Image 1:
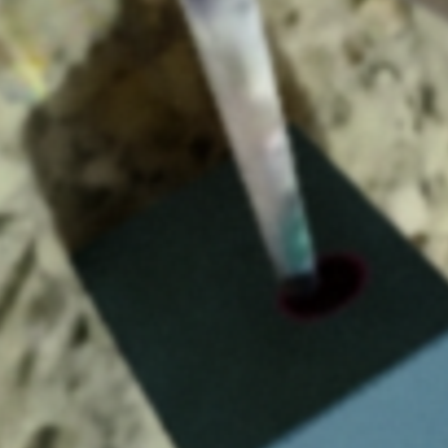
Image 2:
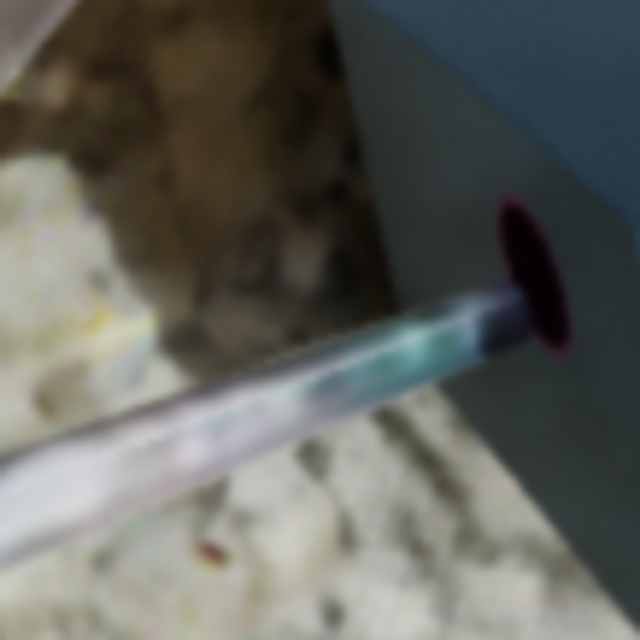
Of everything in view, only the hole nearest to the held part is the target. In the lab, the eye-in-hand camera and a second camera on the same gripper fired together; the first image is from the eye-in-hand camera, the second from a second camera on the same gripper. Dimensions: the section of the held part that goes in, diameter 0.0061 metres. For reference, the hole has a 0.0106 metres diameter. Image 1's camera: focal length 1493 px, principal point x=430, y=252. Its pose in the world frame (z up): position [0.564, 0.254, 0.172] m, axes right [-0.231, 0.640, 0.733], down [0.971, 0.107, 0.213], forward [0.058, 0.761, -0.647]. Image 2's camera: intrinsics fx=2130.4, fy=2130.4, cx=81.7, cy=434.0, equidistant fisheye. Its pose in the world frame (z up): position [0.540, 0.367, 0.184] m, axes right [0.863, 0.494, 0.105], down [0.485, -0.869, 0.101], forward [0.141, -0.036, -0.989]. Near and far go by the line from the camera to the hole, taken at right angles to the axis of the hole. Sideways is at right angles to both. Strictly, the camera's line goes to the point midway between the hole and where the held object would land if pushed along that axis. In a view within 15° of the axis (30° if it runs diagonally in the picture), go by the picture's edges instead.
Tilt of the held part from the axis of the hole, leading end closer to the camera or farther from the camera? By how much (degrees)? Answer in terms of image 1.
12.9° farther
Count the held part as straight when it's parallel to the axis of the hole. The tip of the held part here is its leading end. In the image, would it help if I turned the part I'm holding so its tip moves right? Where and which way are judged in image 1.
Yes
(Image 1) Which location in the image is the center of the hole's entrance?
x=322, y=285
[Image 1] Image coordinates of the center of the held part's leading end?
x=301, y=288
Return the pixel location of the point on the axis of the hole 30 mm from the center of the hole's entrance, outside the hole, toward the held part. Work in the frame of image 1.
x=221, y=96
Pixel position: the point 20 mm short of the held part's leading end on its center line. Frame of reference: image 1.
x=268, y=178
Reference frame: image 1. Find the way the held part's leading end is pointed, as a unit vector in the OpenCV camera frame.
[0.12, 0.64, 0.75]
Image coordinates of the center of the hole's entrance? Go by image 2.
x=533, y=276
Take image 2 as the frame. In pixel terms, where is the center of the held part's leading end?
x=523, y=306
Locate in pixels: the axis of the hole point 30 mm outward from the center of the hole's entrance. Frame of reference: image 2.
x=121, y=423
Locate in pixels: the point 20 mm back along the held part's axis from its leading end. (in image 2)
x=278, y=404
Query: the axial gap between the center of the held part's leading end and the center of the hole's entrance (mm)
1
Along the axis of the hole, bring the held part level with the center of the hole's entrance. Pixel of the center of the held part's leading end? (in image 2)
x=535, y=302
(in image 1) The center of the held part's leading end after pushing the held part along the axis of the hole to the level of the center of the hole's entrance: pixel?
x=304, y=293
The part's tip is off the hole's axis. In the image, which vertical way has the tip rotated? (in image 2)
Up
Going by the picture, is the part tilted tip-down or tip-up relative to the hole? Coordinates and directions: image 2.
tip-up
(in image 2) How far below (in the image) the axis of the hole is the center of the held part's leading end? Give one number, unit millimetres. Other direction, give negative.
2
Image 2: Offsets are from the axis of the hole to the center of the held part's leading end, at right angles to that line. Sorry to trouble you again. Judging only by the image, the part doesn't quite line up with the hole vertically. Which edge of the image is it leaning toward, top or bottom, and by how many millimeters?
Bottom, 2 mm
